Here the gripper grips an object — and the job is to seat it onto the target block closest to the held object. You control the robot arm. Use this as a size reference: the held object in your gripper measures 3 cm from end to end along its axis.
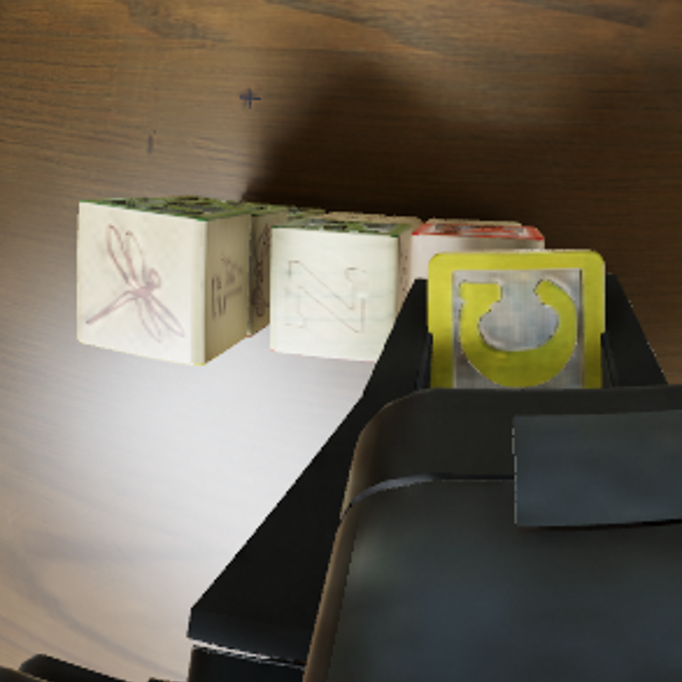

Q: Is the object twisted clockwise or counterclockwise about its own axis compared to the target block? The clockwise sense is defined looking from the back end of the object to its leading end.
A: counterclockwise

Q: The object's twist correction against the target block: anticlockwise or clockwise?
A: The twist correction is clockwise.

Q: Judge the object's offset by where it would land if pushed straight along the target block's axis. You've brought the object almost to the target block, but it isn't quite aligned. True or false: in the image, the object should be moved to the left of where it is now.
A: True

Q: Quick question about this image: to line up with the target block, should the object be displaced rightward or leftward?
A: It should be displaced leftward.

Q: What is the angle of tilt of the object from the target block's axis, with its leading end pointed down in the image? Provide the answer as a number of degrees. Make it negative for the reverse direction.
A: 6

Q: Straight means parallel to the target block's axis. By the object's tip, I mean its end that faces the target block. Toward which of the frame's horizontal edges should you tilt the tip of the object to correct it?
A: Toward the top edge

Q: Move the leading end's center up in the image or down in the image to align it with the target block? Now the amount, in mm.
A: up, 2 mm

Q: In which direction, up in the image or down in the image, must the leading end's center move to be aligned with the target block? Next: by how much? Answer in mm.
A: up, 2 mm
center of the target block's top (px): [475, 302]
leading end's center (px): [510, 320]
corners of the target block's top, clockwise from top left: [412, 232], [543, 237], [537, 368], [407, 362]
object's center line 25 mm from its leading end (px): [516, 335]

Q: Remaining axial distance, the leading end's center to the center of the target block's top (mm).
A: Hard to tell from nearly end-on: roughly 1 to 18 mm. A look from the side would help.
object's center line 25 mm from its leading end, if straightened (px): [514, 350]
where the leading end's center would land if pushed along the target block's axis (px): [509, 311]
